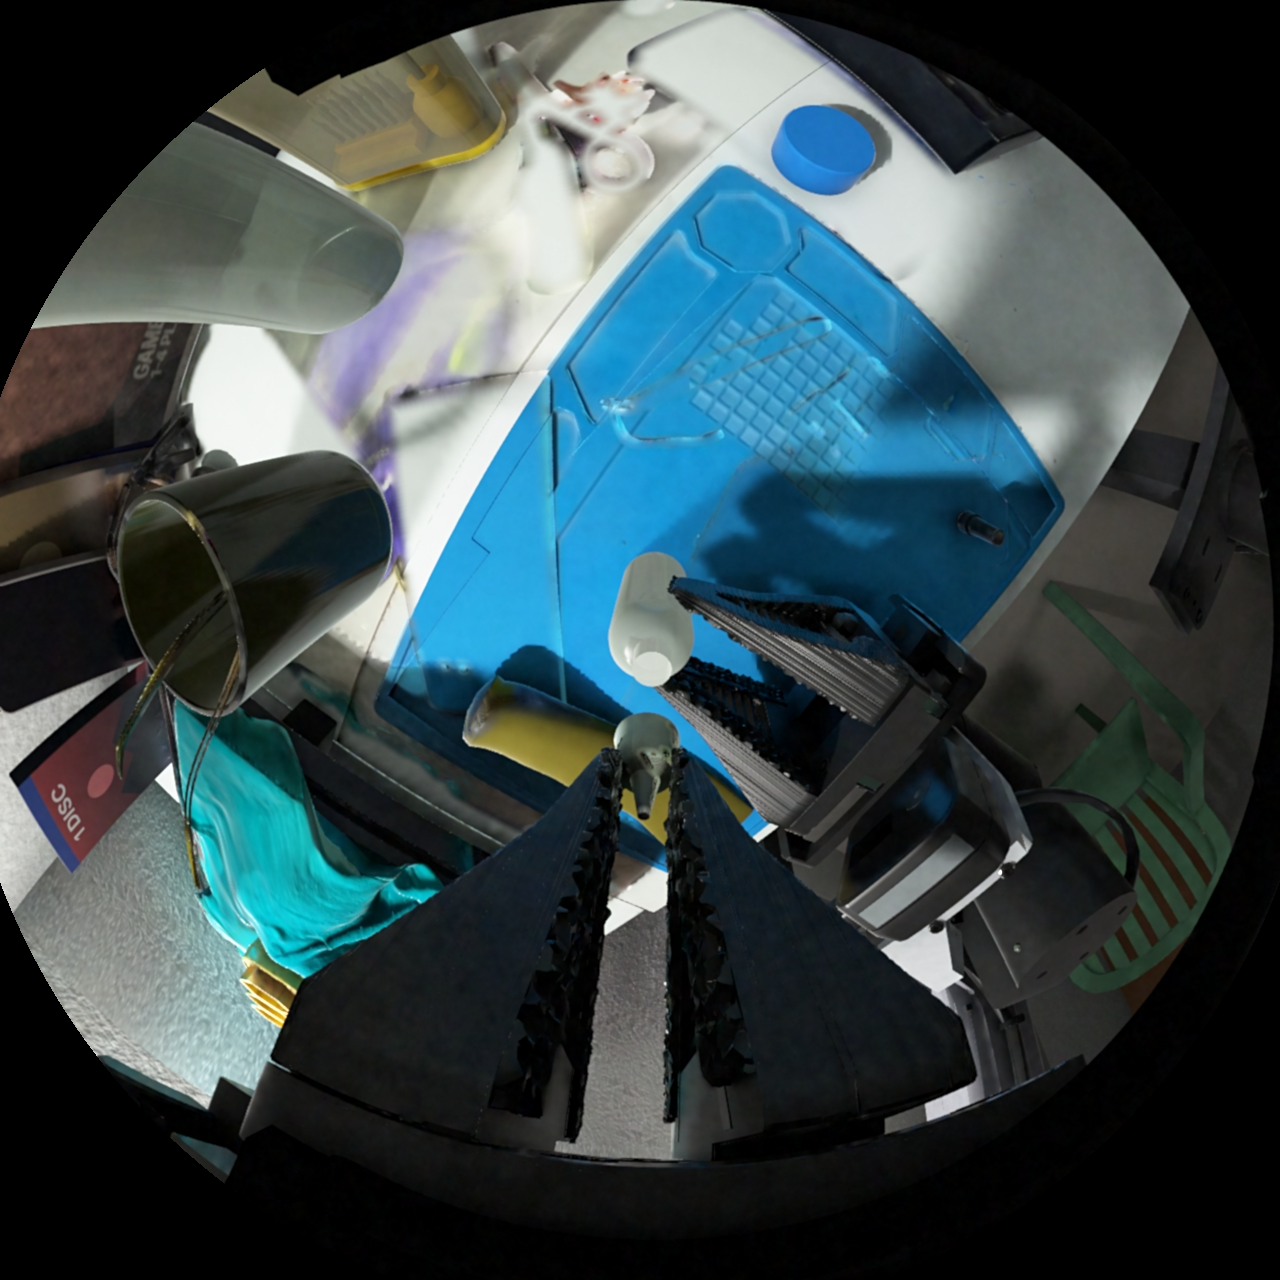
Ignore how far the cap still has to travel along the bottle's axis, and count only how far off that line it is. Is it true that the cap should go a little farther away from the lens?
No
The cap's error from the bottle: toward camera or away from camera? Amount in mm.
Away from camera, 2.9 mm.
